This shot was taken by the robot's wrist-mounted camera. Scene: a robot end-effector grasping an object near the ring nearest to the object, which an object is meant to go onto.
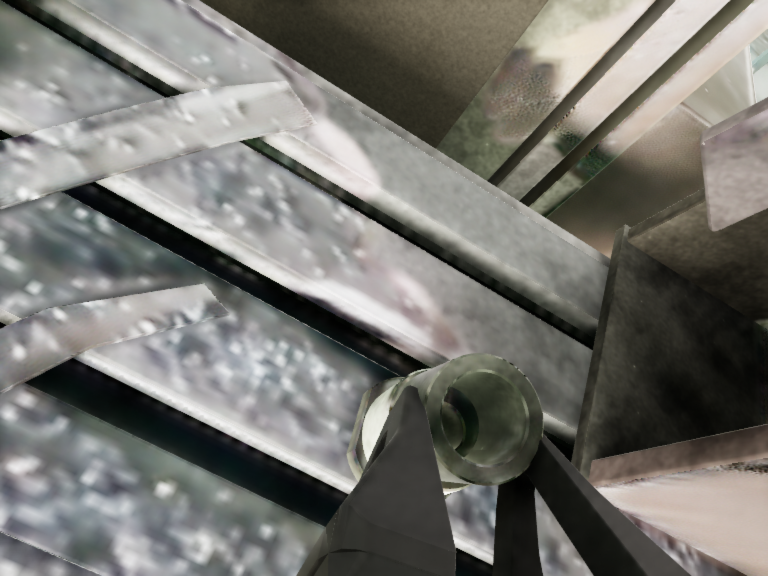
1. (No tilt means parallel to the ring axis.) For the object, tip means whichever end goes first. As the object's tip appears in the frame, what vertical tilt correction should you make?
Tip tilted down

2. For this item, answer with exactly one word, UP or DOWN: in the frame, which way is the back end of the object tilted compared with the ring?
DOWN

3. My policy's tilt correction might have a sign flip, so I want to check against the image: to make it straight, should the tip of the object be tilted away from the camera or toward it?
The tip should be tilted toward the camera.

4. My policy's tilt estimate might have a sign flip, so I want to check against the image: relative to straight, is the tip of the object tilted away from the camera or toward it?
The tip is tilted away from the camera.

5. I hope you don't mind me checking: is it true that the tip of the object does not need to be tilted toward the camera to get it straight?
No

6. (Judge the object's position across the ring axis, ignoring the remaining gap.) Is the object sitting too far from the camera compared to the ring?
No

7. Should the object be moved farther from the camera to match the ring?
Yes

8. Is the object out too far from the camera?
No
